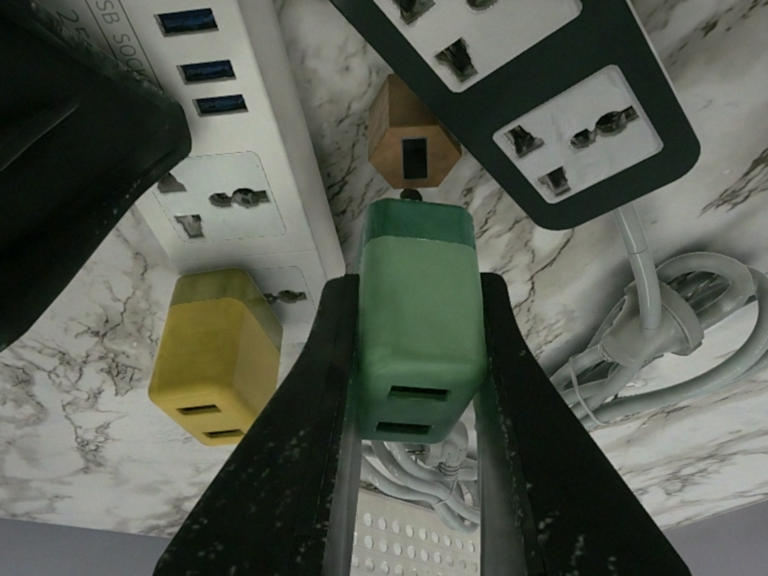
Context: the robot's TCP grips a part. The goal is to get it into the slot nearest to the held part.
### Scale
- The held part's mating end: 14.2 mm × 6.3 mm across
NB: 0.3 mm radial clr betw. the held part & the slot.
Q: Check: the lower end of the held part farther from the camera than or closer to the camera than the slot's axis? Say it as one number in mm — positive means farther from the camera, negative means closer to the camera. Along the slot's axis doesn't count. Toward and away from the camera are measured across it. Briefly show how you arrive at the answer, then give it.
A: Leading end at (406, 206), slot at (414, 159)
Gap along the axis ≈ 13.0 mm
Pushed straight in, it lands at (405, 174)
Its miss has a component of 14.2 px farther from the camera
Scale that way ≈ 2.61 px/mm
Offset = 14.2 / 2.61 = 5.4 mm
Final answer: +5.4
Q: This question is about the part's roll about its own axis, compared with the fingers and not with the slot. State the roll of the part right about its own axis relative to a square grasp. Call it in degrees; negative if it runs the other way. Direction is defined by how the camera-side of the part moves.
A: +11
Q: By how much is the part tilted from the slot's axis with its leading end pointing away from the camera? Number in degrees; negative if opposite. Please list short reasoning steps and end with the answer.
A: If it were straight, the part would be seen about 46° from end-on
It's seen about 46° from end-on
Its tail end leans 46 - 46 = 0°
Final answer: 0
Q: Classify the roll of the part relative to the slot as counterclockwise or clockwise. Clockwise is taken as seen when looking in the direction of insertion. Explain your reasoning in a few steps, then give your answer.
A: Across its leading end, its midline runs from (396, 205) to (415, 207)
Matched to the slot, that would run from (396, 206) to (415, 205)
So it's rolled about 13° clockwise
Final answer: clockwise
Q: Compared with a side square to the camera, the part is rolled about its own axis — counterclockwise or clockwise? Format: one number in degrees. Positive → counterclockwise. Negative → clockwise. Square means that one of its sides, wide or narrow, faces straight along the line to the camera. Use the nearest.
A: -12
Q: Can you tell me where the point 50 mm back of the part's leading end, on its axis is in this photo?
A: (409, 363)
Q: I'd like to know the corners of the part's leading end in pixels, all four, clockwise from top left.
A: (401, 187), (420, 189), (410, 224), (392, 222)
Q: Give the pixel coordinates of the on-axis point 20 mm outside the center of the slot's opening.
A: (417, 210)
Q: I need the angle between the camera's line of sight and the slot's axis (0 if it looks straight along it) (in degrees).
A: 42°
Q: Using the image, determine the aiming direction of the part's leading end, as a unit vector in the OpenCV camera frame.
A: [0.00, -0.81, 0.59]
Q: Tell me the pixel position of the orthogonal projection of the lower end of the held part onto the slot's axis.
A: (416, 191)
